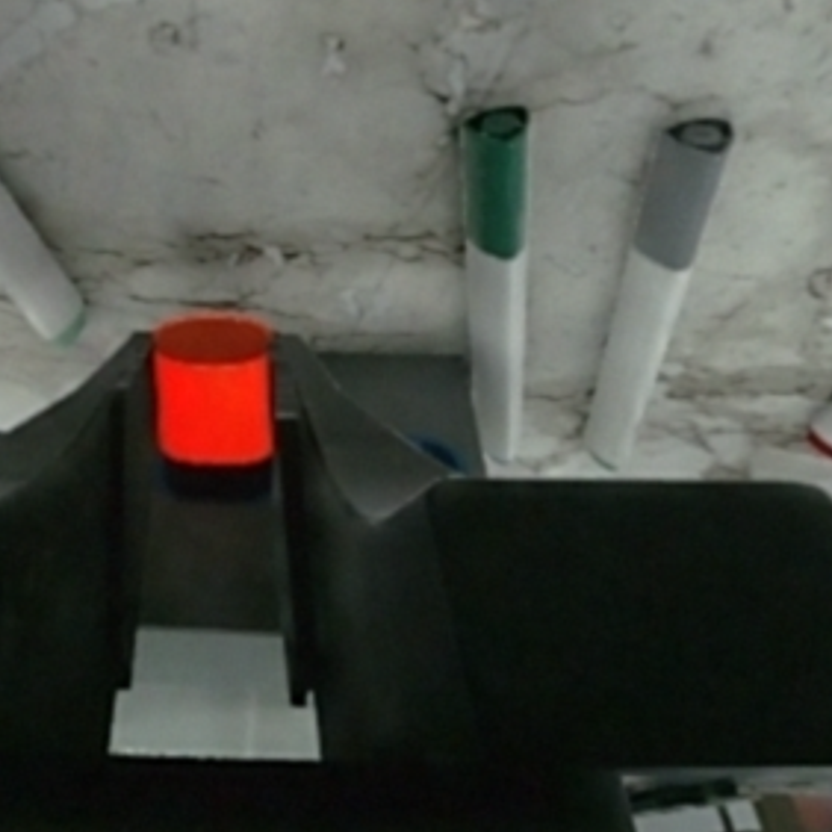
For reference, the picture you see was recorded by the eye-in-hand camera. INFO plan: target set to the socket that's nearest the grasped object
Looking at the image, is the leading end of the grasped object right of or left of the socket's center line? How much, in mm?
Right, 0.3 mm
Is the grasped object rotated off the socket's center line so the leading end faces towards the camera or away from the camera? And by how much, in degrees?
Towards, 7°
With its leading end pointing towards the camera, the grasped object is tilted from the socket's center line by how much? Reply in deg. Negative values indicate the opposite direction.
7
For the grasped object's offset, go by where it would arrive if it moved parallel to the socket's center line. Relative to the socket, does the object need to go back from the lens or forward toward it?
Forward toward the lens, 3.5 mm.
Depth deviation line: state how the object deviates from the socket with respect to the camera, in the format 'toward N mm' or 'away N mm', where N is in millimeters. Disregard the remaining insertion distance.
away 3.5 mm
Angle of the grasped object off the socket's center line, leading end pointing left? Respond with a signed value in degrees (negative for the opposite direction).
1
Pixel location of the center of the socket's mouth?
[220, 465]
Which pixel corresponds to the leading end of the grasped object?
[218, 433]
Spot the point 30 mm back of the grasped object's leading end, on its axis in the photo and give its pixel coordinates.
[212, 341]
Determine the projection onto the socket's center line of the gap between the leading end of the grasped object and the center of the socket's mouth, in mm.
8.7 mm
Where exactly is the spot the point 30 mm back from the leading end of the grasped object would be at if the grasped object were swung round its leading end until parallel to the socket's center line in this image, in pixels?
[211, 354]
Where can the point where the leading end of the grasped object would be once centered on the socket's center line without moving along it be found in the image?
[218, 447]
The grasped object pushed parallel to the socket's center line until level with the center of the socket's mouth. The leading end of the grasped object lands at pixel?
[220, 452]
